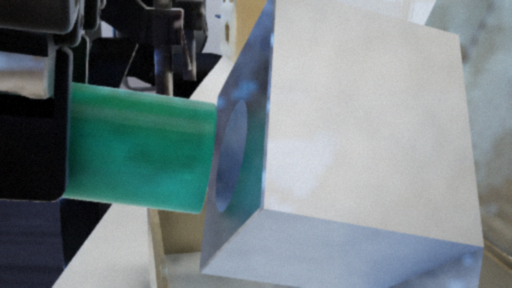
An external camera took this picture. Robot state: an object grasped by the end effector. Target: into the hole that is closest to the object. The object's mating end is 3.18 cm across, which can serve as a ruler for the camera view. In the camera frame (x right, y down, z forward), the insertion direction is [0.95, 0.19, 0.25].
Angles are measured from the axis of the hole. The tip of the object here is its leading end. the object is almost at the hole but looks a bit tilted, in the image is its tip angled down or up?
its tip is angled up.
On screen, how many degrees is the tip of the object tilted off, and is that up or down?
3°, up
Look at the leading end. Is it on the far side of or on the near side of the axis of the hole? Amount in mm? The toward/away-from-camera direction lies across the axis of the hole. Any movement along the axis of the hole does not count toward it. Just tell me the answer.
near side, 1.0 mm
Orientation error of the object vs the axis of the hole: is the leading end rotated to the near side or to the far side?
near side
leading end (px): [207, 158]
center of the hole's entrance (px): [230, 155]
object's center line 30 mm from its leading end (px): [100, 143]
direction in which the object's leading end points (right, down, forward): [0.98, 0.14, 0.16]
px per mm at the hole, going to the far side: 0.7
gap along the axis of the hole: 6.5 mm
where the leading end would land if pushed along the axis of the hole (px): [229, 162]
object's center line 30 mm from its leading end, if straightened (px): [101, 137]
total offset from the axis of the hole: 2.3 mm
